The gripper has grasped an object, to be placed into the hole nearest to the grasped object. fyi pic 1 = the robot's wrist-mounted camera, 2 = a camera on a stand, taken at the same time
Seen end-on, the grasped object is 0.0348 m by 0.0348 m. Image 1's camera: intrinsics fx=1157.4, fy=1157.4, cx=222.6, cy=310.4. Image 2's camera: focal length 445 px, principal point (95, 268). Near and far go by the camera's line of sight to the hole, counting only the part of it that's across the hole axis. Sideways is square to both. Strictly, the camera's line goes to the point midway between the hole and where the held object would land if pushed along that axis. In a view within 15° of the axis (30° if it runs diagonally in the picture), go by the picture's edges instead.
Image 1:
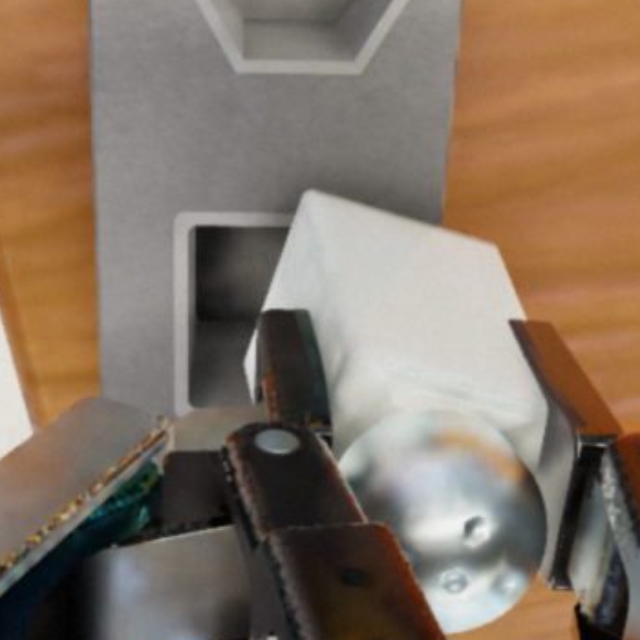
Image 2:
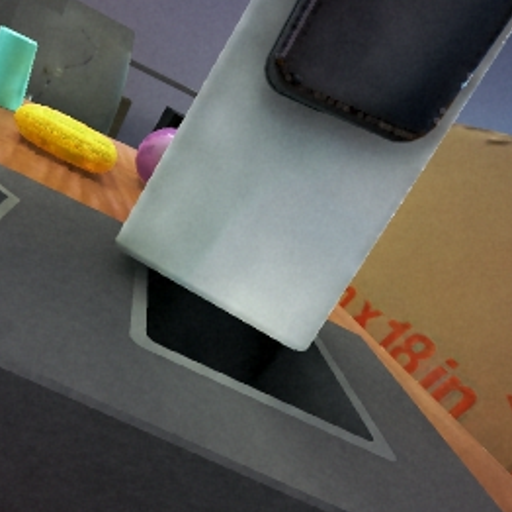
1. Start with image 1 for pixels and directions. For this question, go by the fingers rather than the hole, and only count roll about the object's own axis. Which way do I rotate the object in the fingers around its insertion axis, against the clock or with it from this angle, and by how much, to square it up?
Against the clock, 15°
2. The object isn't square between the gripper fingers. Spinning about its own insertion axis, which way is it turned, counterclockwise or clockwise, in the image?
clockwise
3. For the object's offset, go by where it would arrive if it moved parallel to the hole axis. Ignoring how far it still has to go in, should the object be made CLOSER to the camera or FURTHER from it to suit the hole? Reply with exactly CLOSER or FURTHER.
FURTHER
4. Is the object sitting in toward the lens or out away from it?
in
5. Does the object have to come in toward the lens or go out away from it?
out
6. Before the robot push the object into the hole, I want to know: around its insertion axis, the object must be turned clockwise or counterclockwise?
Counterclockwise
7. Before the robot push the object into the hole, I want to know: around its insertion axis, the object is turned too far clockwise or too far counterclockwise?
Too far clockwise
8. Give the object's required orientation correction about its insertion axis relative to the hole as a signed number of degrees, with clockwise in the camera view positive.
-16°
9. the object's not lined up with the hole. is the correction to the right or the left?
to the left
